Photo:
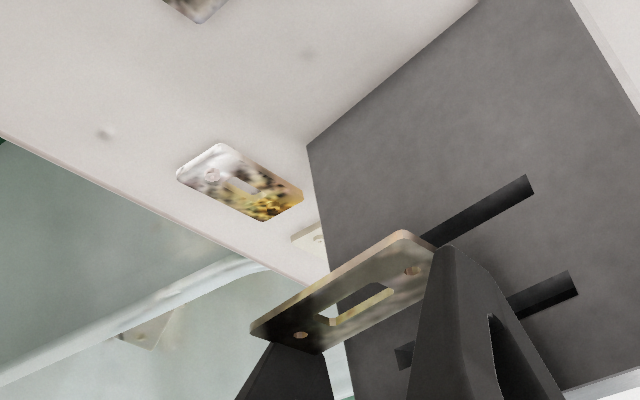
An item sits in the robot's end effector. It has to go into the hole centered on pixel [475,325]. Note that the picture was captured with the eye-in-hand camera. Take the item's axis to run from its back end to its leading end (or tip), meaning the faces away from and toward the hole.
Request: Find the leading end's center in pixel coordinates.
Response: (384, 315)
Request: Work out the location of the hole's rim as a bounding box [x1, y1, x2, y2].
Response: [394, 269, 578, 371]
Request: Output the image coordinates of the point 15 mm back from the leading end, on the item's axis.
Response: (335, 294)
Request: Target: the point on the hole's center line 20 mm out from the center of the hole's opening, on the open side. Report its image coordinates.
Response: (423, 314)
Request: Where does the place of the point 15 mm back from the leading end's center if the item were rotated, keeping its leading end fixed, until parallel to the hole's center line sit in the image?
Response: (336, 306)
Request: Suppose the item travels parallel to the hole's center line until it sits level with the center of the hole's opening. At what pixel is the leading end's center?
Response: (441, 326)
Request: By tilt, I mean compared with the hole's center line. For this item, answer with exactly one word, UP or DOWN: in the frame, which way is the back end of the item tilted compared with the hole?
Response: UP
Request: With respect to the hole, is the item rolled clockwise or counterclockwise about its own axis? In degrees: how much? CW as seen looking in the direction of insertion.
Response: 2.0° counterclockwise
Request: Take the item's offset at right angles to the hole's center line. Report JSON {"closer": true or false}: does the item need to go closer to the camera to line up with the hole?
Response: {"closer": true}
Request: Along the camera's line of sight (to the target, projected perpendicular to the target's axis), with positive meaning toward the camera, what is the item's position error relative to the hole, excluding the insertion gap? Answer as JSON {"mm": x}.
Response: {"mm": -9.5}
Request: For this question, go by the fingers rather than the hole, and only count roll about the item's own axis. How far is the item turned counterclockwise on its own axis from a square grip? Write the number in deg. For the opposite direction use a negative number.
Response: 1.6
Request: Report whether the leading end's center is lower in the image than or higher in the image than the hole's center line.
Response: lower
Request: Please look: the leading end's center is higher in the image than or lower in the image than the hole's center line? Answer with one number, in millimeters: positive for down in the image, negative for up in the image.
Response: 1.7
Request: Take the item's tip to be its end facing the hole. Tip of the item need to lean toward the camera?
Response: No
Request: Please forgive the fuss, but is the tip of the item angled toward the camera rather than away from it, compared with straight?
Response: Yes
